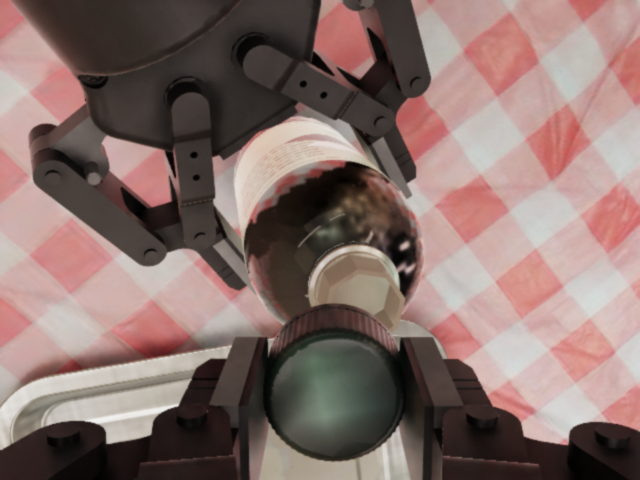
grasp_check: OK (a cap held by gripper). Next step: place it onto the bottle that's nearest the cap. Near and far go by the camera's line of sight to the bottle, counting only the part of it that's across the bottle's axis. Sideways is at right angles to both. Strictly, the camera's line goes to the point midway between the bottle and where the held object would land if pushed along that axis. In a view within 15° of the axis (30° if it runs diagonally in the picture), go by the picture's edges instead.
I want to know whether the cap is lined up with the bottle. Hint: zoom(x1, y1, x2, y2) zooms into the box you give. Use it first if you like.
zoom(170, 130, 520, 480)
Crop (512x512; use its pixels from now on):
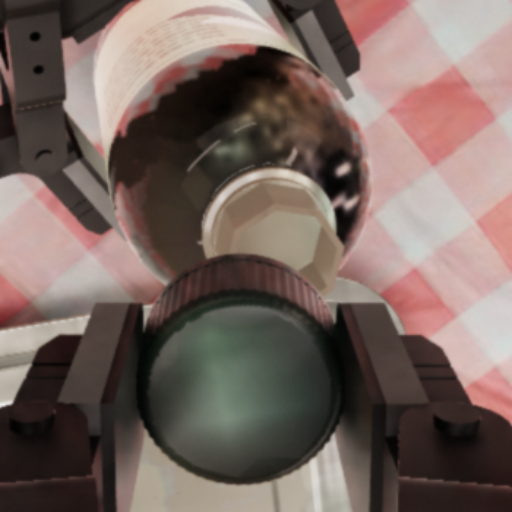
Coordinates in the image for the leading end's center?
(240, 344)
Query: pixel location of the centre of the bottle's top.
(284, 260)
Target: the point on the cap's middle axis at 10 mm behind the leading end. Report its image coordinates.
(240, 372)
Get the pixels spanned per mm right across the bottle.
5.0
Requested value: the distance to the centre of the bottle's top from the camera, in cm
21.1 cm
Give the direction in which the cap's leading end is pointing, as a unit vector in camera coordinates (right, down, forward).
[0.01, -0.22, 0.98]
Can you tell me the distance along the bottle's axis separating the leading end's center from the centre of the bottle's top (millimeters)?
45.5
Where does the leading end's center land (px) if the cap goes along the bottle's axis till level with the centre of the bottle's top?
(201, 237)
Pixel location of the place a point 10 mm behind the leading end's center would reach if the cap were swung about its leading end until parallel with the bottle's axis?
(251, 376)
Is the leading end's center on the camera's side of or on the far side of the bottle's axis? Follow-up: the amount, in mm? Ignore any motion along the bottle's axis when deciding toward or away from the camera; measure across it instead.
11.9 mm to the camera's side
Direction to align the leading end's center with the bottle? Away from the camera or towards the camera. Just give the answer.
Away
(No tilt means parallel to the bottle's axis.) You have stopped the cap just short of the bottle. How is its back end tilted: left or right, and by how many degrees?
Left, 7°
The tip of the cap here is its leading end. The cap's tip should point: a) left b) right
a
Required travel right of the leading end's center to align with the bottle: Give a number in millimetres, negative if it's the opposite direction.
13.0
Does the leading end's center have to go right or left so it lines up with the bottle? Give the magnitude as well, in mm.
13.0 mm right
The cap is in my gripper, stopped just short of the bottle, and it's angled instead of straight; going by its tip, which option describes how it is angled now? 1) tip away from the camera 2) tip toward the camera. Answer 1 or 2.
1
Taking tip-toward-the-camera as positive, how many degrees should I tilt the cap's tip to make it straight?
8 degrees
